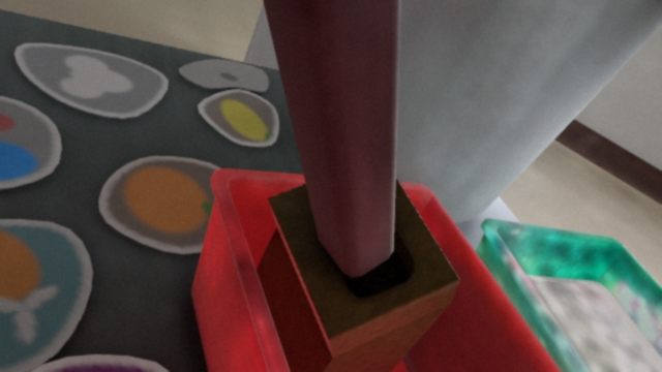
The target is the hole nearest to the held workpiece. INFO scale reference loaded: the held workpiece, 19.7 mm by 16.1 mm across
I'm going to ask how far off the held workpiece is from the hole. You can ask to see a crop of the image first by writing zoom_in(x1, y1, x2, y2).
zoom_in(200, 30, 510, 340)
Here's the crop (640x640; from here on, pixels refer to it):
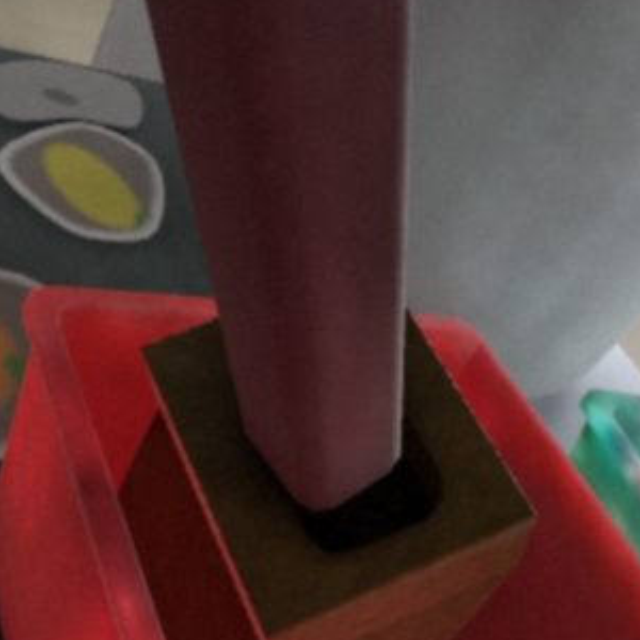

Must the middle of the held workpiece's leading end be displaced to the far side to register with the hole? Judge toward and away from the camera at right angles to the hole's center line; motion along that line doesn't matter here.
No

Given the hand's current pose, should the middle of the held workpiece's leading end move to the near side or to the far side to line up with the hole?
Near side

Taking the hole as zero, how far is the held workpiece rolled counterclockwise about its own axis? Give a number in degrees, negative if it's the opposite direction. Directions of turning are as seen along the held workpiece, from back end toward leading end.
10

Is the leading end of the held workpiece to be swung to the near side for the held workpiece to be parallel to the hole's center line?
No

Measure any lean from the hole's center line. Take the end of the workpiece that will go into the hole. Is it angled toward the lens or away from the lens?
Toward the lens

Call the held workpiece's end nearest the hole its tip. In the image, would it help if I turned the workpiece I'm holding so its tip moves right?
No

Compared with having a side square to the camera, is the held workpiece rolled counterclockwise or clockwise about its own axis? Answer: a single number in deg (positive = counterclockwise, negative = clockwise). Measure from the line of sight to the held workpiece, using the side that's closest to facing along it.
29

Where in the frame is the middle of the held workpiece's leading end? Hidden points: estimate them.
(319, 435)

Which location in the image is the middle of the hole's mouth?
(350, 458)

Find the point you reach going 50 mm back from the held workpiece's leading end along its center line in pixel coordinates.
(293, 188)

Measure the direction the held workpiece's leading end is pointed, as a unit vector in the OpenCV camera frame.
[0.09, 0.57, 0.82]

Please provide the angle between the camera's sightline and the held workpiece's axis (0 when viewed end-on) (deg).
28°

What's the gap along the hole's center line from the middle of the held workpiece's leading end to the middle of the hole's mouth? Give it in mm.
0 mm

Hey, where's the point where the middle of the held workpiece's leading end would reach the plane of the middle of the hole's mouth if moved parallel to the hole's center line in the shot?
(319, 437)
